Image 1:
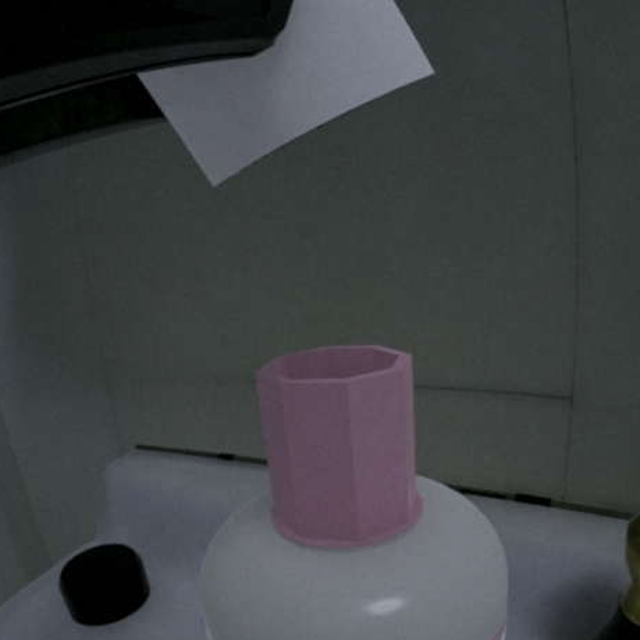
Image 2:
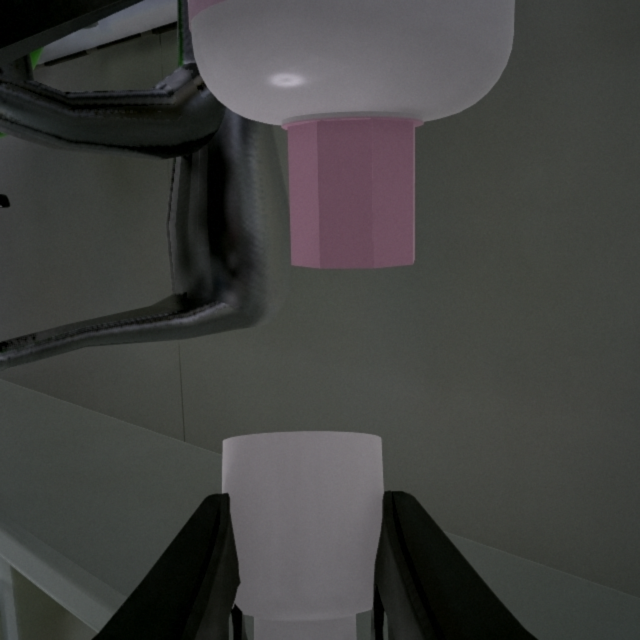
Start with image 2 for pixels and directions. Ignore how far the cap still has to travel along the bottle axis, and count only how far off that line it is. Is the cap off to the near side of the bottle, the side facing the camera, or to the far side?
near
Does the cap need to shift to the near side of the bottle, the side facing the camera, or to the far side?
far
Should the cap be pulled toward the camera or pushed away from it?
pushed
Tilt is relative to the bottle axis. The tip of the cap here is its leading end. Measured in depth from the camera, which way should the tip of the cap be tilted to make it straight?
Toward the camera
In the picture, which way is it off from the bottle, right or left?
left
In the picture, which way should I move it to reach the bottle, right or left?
right
